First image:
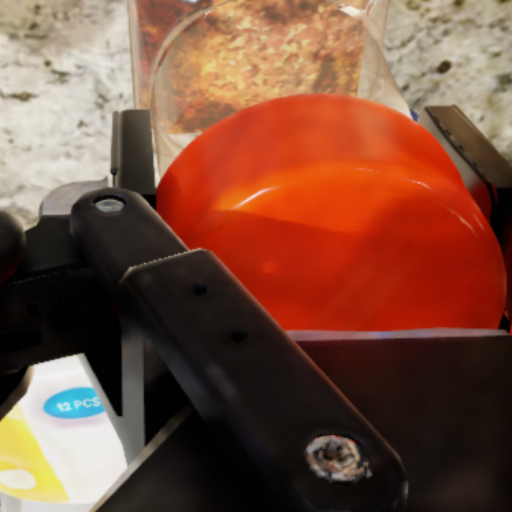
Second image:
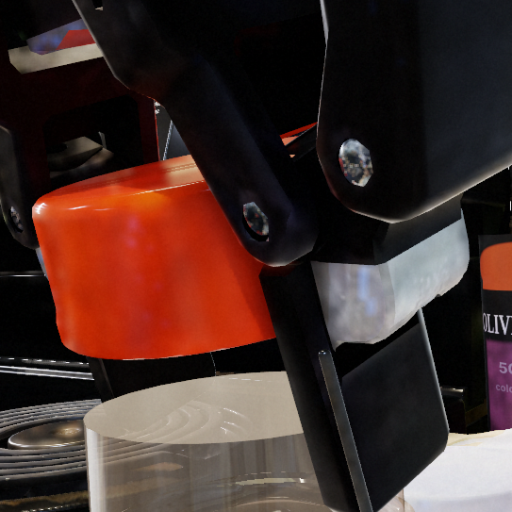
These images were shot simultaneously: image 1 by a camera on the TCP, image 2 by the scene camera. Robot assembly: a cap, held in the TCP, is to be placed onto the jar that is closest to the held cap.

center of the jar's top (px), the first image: [287, 162]
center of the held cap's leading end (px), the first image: [303, 233]
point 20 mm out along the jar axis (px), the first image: [310, 243]
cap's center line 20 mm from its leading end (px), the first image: [327, 309]
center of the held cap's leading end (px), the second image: [241, 293]
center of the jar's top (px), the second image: [244, 399]
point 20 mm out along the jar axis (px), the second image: [238, 278]
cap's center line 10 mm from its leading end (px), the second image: [228, 234]
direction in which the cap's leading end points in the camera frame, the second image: [0.18, 0.96, 0.22]
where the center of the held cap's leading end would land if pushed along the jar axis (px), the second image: [247, 399]
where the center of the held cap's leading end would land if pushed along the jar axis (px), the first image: [284, 163]
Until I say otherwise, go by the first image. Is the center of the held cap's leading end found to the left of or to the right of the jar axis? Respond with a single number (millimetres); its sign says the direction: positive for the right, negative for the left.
-0.7
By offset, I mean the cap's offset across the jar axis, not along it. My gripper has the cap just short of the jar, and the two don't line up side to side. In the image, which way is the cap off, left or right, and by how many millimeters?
Left, 0.7 mm
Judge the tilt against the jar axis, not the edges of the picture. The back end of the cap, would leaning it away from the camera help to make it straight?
Yes
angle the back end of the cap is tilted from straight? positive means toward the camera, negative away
+14°
